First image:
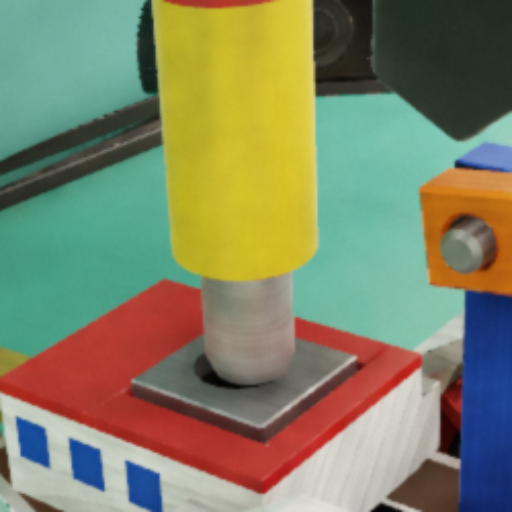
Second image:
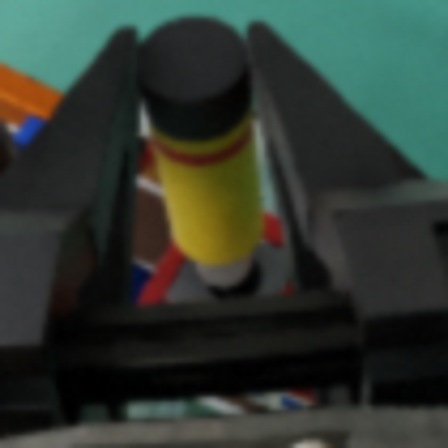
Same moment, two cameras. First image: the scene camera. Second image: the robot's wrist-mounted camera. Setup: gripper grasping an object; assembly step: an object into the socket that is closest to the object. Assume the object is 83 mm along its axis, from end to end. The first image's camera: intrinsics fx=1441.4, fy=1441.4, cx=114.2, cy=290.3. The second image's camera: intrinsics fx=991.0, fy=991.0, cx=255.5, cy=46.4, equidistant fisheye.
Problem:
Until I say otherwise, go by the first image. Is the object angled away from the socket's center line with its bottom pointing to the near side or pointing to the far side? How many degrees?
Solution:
3° to the far side
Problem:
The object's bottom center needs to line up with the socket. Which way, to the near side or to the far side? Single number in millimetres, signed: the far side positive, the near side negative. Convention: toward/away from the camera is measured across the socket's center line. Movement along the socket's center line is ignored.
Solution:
+2.4
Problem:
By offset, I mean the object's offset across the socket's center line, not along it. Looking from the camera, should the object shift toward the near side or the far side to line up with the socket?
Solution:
Far side
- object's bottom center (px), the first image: (250, 365)
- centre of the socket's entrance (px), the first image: (239, 365)
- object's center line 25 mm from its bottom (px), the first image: (243, 223)
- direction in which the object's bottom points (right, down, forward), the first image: [0.09, 0.87, 0.48]
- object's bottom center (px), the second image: (224, 268)
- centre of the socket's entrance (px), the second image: (233, 276)
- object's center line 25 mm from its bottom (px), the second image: (216, 217)
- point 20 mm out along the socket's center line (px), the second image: (228, 240)
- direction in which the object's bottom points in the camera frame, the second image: [0.05, 0.67, 0.74]
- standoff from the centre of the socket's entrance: 1.3 mm
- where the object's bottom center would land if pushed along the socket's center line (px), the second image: (225, 270)
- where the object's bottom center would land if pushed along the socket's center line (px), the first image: (251, 372)
